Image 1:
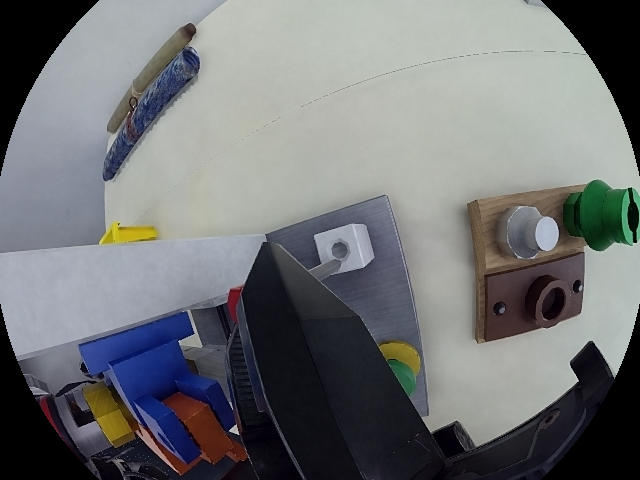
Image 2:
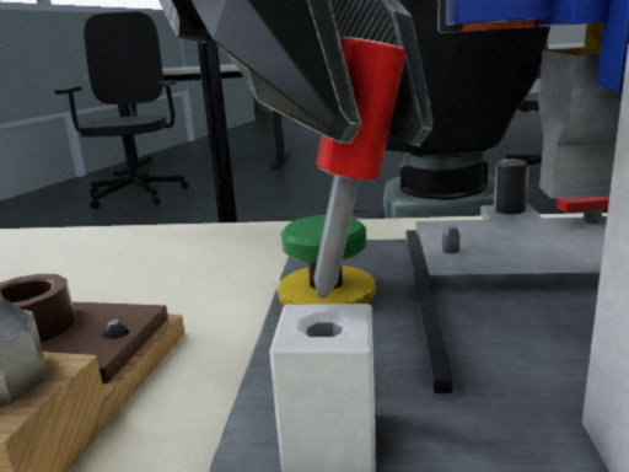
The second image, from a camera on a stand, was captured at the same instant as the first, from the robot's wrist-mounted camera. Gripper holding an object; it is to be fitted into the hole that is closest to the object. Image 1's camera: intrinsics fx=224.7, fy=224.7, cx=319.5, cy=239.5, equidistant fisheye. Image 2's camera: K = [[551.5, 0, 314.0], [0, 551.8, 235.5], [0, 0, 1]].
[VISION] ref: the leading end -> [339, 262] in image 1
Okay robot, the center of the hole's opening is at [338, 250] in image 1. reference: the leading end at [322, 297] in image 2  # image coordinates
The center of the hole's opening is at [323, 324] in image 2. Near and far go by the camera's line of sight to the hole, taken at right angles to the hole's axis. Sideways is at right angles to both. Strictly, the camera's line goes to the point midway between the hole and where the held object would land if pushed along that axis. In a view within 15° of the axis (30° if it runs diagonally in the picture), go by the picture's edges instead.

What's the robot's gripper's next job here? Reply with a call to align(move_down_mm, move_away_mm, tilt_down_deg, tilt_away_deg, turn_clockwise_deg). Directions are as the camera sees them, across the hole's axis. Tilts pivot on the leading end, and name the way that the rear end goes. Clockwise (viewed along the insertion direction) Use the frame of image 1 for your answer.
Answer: align(-6.0, -0.2, -1, -14, 0)

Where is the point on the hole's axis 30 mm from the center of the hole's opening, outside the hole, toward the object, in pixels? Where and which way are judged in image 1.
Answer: [316, 258]

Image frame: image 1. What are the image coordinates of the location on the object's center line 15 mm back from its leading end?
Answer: [323, 270]

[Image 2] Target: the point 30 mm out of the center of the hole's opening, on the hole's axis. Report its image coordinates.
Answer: [316, 209]

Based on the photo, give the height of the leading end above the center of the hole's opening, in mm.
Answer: 4.6

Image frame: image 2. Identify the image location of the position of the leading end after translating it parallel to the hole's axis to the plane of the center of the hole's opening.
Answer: [323, 313]

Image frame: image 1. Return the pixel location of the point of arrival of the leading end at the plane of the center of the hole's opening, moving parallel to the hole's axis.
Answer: [342, 261]

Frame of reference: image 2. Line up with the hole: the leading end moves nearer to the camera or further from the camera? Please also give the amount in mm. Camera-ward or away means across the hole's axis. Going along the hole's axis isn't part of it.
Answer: 6.0 mm nearer

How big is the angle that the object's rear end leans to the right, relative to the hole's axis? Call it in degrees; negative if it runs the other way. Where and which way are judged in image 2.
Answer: 14

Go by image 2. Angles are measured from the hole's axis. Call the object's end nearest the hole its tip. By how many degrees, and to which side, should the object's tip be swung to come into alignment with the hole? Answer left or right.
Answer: 14 degrees, right
